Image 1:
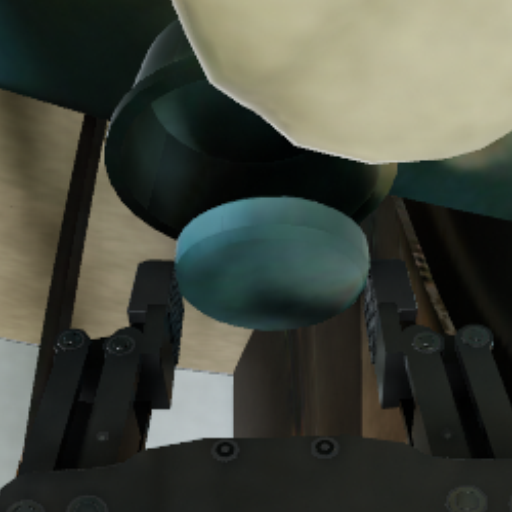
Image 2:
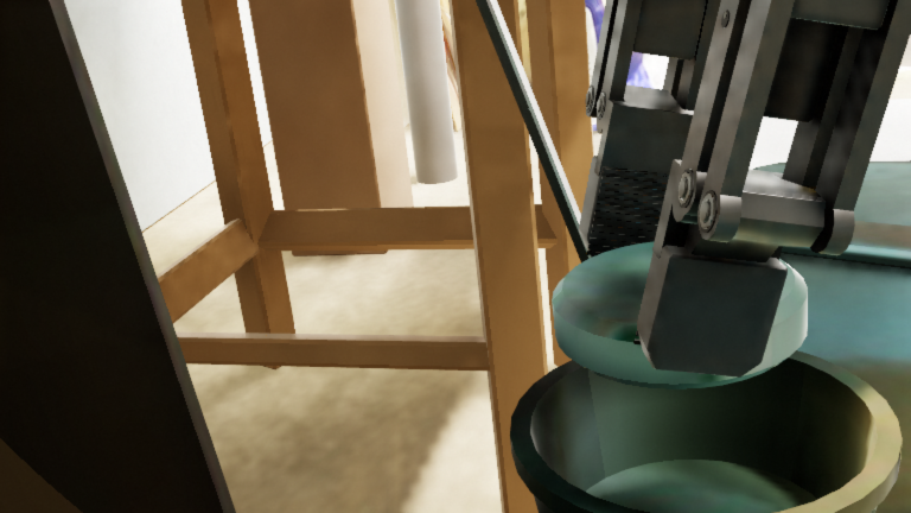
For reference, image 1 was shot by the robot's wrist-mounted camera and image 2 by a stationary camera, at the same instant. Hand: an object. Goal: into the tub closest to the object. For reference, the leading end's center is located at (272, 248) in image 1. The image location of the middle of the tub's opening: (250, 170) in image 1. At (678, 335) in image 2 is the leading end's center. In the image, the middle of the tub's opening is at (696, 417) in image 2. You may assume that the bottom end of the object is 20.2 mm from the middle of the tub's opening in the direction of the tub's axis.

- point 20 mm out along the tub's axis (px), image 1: (250, 236)
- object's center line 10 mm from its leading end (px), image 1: (272, 284)
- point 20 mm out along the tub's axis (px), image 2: (694, 323)
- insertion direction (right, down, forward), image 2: [0.10, 0.93, 0.35]
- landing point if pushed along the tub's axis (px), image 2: (681, 433)
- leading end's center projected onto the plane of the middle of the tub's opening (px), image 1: (270, 181)
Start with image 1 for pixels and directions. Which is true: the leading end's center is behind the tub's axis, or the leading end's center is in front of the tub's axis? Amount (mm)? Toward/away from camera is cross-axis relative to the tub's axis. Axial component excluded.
behind, 4.3 mm
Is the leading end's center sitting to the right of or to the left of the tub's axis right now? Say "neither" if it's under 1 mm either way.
right
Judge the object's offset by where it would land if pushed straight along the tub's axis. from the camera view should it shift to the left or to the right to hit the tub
to the left
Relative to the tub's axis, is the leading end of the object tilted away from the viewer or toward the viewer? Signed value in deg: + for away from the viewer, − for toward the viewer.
-1
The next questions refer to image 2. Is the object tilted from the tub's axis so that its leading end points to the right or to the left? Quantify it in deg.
right, 1 degree
